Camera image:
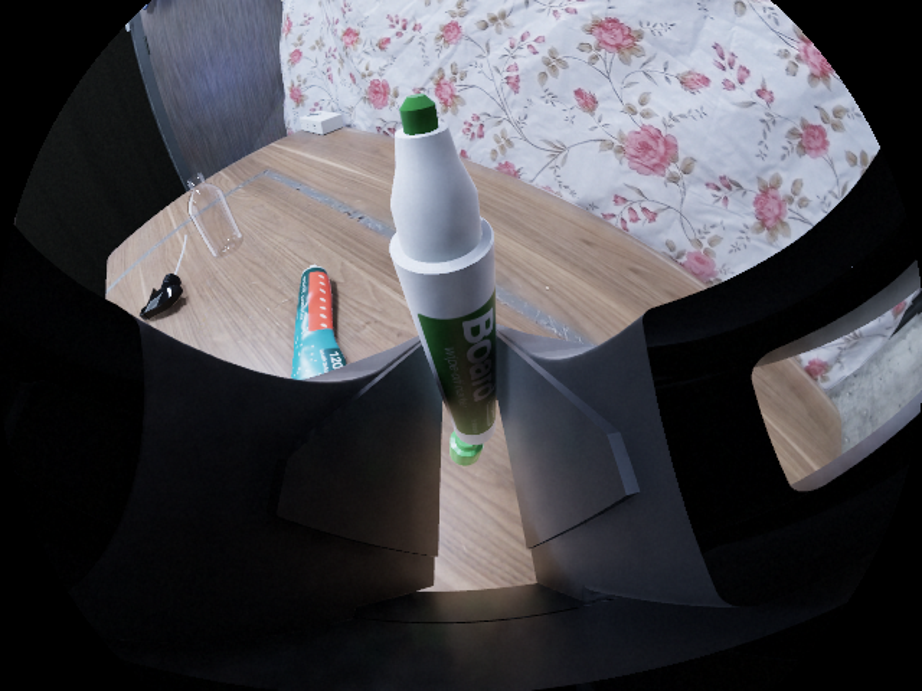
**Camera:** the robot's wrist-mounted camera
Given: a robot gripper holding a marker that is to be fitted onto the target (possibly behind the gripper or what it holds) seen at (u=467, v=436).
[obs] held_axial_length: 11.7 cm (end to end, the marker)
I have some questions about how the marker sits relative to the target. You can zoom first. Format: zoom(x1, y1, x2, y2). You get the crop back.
zoom(420, 350, 570, 500)
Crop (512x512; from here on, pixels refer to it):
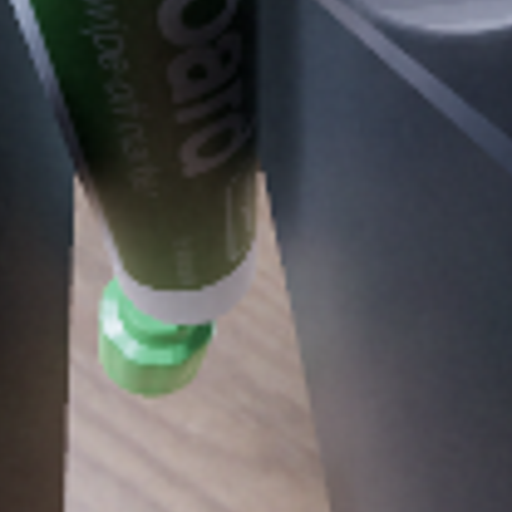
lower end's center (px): (186, 258)
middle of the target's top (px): (161, 297)
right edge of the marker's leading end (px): (256, 269)
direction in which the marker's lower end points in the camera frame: [0.10, 0.55, 0.83]
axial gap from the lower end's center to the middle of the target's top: 20.5 mm
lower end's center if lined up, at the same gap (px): (170, 248)
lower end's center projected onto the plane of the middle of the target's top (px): (175, 306)

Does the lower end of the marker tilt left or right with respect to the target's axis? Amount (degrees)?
8° right

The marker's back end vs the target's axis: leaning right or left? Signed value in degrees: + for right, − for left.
-8

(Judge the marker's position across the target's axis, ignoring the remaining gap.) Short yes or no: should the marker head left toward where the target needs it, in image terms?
Yes

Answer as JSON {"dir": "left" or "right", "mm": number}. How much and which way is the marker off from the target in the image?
{"dir": "right", "mm": 2.1}
